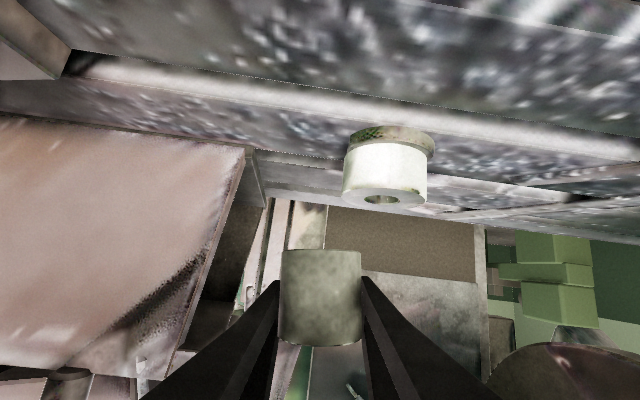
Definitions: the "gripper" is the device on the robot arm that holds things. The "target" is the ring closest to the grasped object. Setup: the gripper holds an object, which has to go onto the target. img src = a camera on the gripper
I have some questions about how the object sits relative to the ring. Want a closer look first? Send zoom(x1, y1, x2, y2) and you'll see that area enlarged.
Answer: zoom(150, 60, 470, 380)
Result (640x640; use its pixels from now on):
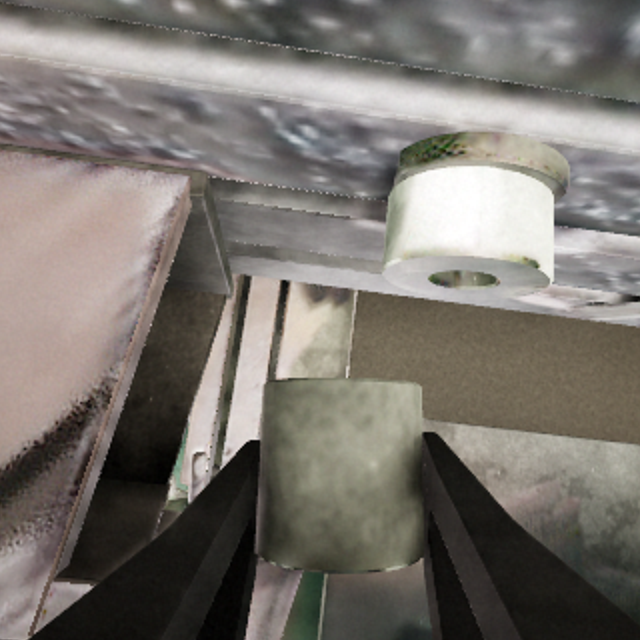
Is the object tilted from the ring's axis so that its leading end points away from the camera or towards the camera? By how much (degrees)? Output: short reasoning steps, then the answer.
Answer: If it were straight, the object would be seen about 87° from end-on
It's seen about 86° from end-on
Its rear end leans 87 - 86 = 1° towards the camera, so its leading end points away from the camera
Answer: away, 1°
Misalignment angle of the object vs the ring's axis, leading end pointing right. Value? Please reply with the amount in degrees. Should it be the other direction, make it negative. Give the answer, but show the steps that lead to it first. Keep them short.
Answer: Leading end at (342, 383)
30 mm back along its center line: (339, 535)
If it were straight, that would be at (325, 533)
The difference has a component of 14.2 px right
At about 4.93 px/mm, that's 14.2 / 4.93 = 2.9 mm
Its rear end leans asin(2.9 / 30) = 6° that way, so its leading end points left
Answer: -6
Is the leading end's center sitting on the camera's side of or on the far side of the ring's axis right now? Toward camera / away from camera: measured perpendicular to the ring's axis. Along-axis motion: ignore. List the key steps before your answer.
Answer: Leading end at (342, 383), ring at (463, 280)
Gap along the axis ≈ 28.2 mm
Pushed straight on, it lands at (355, 259)
Its miss has a component of 12.4 px towards the camera
Scale that way ≈ 1.17 px/mm
Offset = 12.4 / 1.17 = 10.6 mm
Answer: camera's side
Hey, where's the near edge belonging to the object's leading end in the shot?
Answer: (332, 377)
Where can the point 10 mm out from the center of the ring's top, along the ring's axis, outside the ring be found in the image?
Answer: (461, 321)
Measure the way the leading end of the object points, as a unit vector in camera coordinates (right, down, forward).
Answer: [0.02, -0.96, 0.26]
